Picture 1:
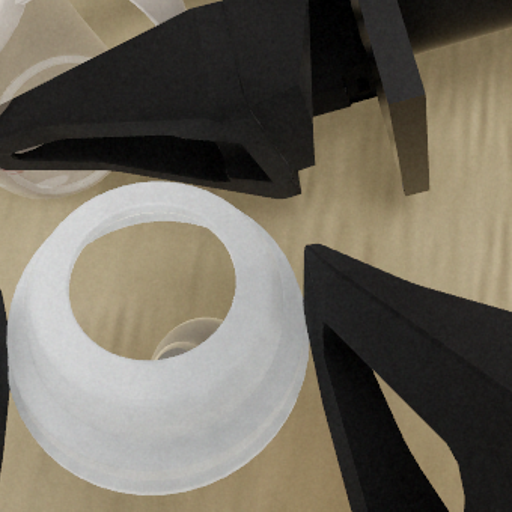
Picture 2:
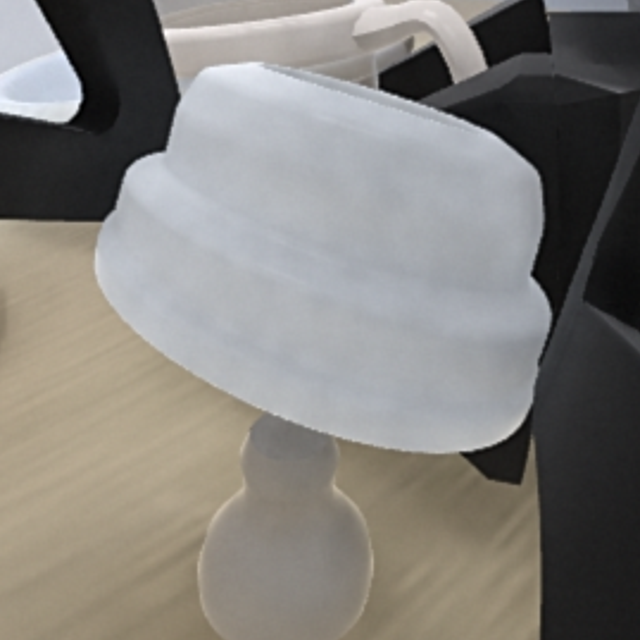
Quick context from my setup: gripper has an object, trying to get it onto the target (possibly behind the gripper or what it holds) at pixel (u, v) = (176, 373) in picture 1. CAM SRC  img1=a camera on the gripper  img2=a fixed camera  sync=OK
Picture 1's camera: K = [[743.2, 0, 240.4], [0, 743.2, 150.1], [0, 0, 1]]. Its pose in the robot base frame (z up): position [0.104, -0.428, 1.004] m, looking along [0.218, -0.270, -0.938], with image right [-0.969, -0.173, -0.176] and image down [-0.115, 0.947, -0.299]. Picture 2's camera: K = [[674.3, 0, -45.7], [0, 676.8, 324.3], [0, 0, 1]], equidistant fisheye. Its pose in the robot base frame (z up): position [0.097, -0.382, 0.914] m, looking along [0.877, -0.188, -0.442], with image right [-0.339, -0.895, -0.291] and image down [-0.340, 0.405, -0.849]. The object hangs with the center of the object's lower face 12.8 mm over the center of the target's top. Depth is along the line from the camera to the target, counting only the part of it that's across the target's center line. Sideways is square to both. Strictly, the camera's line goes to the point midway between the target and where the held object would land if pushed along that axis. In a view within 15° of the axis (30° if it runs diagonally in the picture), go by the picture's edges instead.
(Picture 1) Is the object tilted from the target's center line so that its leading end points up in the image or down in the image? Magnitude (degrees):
Down, 17 degrees

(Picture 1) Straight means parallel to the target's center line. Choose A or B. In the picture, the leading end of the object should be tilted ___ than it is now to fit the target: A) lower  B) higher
B

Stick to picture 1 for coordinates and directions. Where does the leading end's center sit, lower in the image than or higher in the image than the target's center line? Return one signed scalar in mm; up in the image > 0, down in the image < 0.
6.1

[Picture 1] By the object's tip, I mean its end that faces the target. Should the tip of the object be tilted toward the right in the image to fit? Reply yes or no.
yes
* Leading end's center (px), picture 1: (160, 336)
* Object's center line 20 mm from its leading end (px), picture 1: (154, 288)
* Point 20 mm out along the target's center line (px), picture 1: (144, 371)
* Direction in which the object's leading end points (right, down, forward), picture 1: [-0.04, 0.57, 0.82]
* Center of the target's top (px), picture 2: (289, 428)
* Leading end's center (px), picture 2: (319, 308)
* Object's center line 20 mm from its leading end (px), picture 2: (369, 131)
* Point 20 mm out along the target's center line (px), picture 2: (282, 272)
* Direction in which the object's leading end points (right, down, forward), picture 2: [-0.08, 0.87, 0.48]
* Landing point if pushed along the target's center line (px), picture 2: (320, 402)
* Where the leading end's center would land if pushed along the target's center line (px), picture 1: (179, 340)

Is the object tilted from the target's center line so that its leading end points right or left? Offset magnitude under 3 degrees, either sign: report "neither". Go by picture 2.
Left

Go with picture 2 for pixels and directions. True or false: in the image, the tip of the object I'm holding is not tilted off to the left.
False

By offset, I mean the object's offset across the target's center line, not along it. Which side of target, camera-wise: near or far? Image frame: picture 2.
Far.

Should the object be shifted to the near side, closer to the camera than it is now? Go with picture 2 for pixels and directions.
Yes
